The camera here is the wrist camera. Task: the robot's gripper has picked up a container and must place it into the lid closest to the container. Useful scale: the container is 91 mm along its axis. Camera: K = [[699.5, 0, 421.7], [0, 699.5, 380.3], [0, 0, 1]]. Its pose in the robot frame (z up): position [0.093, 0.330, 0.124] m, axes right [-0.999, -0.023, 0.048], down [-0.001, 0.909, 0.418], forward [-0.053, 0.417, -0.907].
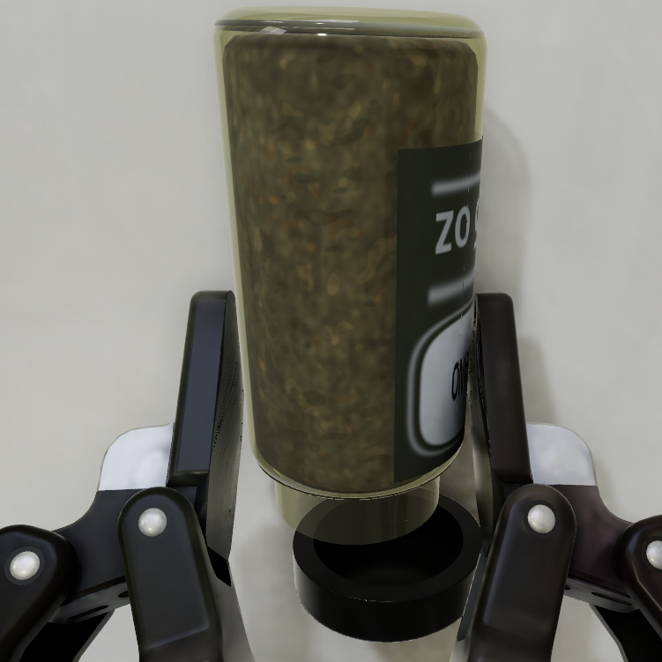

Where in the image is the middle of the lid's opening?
(388, 535)
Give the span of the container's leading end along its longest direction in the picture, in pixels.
162
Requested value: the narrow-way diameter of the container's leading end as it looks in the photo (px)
93
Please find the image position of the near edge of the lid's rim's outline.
(390, 586)
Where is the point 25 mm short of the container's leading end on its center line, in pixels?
(356, 388)
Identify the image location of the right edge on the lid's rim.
(463, 533)
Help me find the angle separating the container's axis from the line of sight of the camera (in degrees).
55.3
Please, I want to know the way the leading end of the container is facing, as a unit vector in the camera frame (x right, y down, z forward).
[-0.03, 0.90, 0.43]
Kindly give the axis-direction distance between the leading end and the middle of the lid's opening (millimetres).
16.6
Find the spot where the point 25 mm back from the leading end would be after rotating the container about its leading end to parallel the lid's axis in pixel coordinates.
(356, 387)
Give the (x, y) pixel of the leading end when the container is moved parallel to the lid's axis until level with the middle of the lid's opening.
(359, 555)
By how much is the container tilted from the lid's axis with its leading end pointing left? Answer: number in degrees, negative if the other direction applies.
0.2
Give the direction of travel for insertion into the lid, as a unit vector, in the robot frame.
[0.00, 1.00, 0.01]
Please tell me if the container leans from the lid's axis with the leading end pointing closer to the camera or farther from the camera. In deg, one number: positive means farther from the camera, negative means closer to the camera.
1.3
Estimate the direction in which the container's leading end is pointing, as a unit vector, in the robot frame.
[0.00, 1.00, -0.02]
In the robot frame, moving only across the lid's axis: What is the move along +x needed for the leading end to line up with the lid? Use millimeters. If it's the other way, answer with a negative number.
-6.6
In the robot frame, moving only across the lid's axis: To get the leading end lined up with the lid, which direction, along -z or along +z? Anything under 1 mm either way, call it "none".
-z
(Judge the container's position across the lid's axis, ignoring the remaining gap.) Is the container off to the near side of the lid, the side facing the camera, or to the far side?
near
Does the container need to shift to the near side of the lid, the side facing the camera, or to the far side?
far
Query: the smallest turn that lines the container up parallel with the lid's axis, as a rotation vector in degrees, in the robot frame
[1, 0, 0]
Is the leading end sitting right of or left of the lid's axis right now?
Left
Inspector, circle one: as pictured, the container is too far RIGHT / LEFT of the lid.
Left
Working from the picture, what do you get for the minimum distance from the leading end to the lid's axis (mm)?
9.8
